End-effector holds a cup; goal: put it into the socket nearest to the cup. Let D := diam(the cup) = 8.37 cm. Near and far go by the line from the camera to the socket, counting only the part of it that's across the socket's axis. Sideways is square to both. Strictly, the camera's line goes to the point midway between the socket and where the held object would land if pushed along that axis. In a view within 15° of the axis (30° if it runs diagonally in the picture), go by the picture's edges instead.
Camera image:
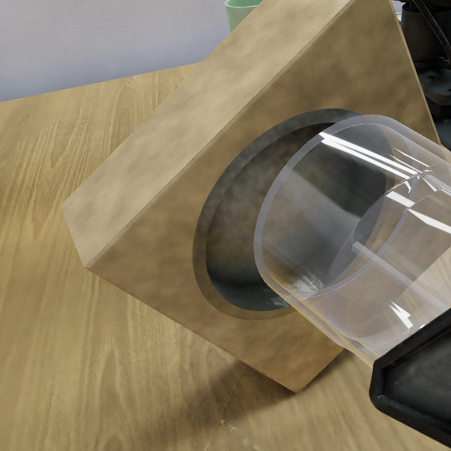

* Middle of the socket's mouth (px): [302, 226]
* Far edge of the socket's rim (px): [351, 262]
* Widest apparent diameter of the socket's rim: 217 px
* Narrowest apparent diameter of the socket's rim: 144 px
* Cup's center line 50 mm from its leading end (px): [441, 285]
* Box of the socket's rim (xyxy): [205, 123, 385, 311]
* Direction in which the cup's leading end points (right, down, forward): [-0.46, -0.48, 0.75]
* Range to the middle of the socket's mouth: 18.1 cm
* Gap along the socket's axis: 2 mm
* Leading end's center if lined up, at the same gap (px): [304, 228]
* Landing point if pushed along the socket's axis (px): [338, 212]
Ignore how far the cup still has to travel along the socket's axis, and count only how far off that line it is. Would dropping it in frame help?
Yes
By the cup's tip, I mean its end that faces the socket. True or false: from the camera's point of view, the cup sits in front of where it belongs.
False
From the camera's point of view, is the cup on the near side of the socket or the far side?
The far side.
